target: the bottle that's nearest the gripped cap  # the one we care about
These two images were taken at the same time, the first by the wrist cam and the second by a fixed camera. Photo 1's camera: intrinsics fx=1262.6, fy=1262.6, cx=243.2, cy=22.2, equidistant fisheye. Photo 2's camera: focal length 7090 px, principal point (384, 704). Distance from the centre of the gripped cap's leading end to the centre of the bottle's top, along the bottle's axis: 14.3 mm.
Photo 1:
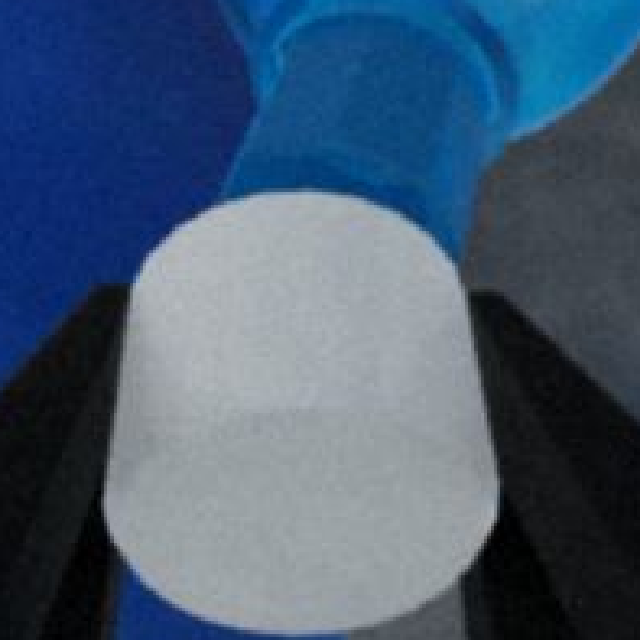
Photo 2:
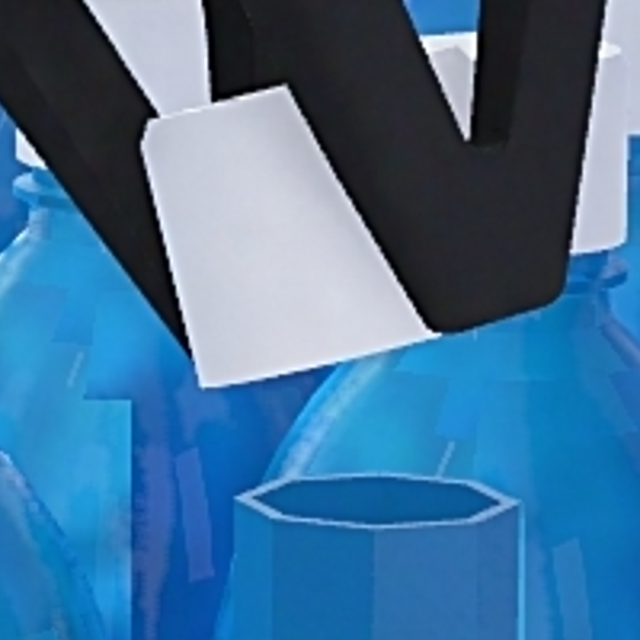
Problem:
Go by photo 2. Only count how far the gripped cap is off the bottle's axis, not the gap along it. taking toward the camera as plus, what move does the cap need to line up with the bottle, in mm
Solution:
-1.4 mm
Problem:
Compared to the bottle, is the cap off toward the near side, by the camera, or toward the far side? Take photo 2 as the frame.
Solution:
Toward the near side, 1.4 mm.
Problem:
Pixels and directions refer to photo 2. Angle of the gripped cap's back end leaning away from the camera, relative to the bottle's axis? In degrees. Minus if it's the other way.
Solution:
7.2
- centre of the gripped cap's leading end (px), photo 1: (297, 326)
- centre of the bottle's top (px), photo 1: (334, 235)
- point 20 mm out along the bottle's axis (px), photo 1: (283, 386)
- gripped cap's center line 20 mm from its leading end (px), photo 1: (301, 495)
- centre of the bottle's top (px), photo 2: (377, 500)
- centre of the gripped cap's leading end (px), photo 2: (367, 345)
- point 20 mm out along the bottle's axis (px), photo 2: (380, 279)
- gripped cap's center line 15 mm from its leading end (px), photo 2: (326, 181)
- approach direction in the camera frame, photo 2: [-0.02, 0.97, 0.23]
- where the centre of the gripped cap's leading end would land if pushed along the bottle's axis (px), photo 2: (364, 502)
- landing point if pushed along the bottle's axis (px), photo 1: (332, 222)
